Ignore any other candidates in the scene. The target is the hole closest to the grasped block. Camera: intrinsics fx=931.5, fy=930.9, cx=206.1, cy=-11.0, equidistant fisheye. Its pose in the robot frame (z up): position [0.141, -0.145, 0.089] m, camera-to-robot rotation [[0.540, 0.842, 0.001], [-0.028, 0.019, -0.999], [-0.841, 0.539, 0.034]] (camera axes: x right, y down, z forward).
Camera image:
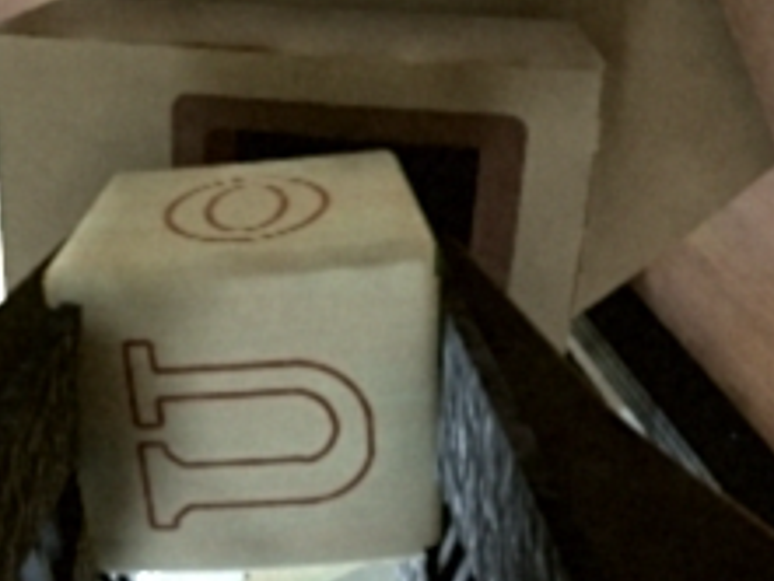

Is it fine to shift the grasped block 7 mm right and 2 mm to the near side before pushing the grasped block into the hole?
Not yet. Tilt the grasped block's tail end 7.5 deg left and 8.0 deg to the far side, pivoting on its leading end. Roll it 7.5 deg clockwise, as seen from its tail end. Then make that move, and guide it straight in.
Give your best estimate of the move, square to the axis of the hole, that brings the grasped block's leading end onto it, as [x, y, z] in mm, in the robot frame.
[3.8, 1.6, -5.8]
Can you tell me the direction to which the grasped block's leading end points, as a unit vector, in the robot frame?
[-0.01, -1.00, -0.07]
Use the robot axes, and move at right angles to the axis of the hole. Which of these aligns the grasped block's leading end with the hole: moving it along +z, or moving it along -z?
-z
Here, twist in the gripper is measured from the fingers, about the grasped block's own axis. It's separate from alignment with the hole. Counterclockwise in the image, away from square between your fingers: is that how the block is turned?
Yes
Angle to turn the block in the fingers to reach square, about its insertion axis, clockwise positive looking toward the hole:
+7.8°
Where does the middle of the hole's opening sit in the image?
(337, 269)
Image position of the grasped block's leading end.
(264, 293)
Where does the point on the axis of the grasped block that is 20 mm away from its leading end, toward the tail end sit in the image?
(258, 377)
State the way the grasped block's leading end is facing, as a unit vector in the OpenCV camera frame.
[0.09, -0.06, 0.99]
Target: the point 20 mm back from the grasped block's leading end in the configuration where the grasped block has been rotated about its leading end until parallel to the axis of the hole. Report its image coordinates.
(221, 393)
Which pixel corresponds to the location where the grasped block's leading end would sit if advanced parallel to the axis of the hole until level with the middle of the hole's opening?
(276, 265)
